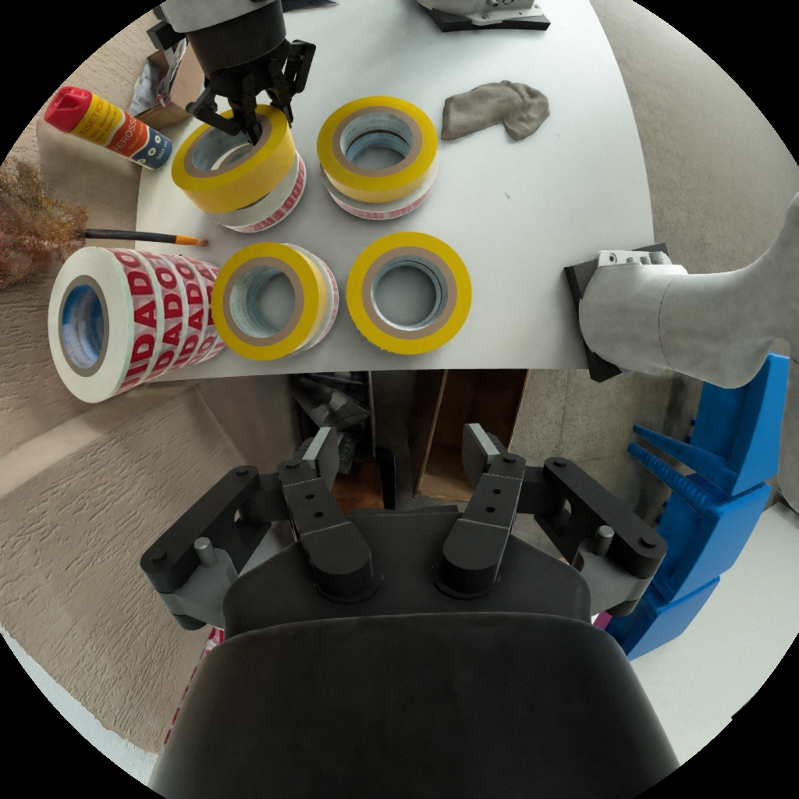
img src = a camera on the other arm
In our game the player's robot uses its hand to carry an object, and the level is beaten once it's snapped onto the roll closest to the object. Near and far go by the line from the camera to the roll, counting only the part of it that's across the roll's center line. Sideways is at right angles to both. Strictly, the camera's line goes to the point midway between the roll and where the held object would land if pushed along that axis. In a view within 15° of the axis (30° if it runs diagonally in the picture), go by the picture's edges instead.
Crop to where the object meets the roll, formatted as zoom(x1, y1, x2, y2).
zoom(200, 30, 460, 290)
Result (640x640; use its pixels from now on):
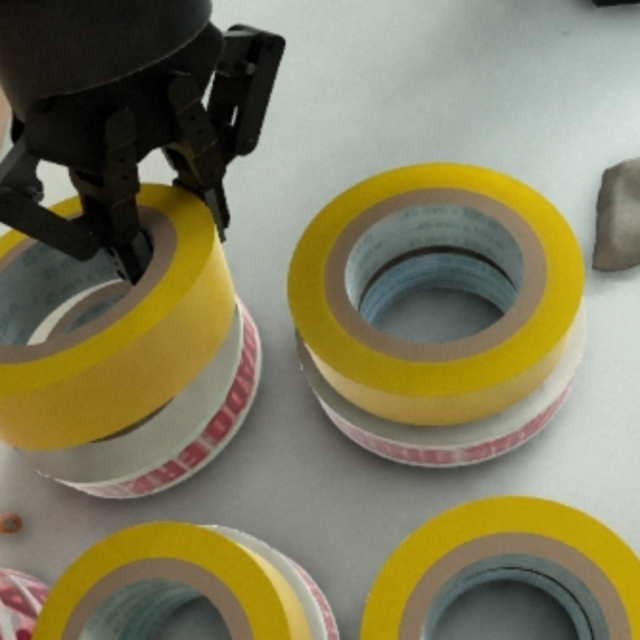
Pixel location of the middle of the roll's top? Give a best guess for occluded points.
(111, 357)
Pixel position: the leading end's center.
(97, 336)
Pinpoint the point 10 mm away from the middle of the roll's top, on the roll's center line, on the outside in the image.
(103, 351)
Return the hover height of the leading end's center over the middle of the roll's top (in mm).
50.3
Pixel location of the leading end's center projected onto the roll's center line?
(67, 322)
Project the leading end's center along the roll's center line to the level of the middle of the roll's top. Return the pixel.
(140, 371)
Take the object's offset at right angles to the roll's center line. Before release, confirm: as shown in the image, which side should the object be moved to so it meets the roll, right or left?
Left
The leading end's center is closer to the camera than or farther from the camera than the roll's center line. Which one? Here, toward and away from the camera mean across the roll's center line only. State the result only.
Closer
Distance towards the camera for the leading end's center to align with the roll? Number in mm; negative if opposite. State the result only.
-20.3
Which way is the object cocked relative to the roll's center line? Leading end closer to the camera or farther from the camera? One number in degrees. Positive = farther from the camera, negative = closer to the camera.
-11.0
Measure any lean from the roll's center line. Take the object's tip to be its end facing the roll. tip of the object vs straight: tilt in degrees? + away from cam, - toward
-11.0°
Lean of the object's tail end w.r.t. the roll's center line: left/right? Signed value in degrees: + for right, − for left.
14.3
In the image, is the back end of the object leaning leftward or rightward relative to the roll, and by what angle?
Rightward, 14.3°
